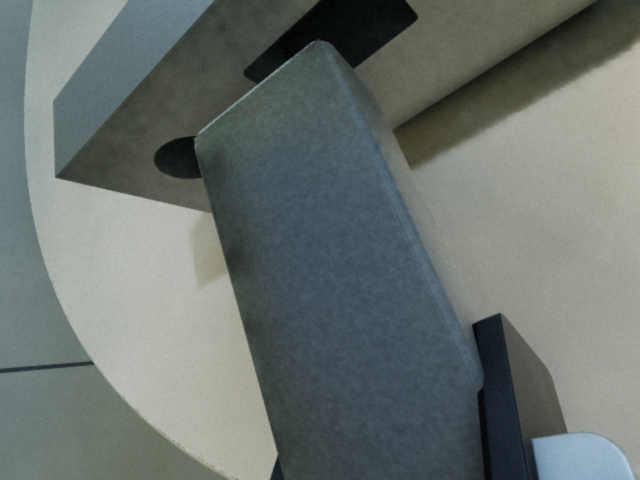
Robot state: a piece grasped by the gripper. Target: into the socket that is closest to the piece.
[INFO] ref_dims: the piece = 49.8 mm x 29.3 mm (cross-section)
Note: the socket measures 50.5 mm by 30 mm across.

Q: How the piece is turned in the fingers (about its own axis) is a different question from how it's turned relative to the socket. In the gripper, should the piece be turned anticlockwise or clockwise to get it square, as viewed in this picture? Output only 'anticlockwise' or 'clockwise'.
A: anticlockwise

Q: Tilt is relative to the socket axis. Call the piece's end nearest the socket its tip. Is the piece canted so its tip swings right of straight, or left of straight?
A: Left

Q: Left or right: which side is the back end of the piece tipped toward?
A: Right

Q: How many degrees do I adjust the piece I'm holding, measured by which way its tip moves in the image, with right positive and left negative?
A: 5°

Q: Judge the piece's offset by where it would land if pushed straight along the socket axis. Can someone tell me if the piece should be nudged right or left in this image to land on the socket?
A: It should be nudged right.

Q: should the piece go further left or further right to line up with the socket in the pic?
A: further right

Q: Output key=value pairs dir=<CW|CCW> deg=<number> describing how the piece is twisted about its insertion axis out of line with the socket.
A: dir=CW deg=8
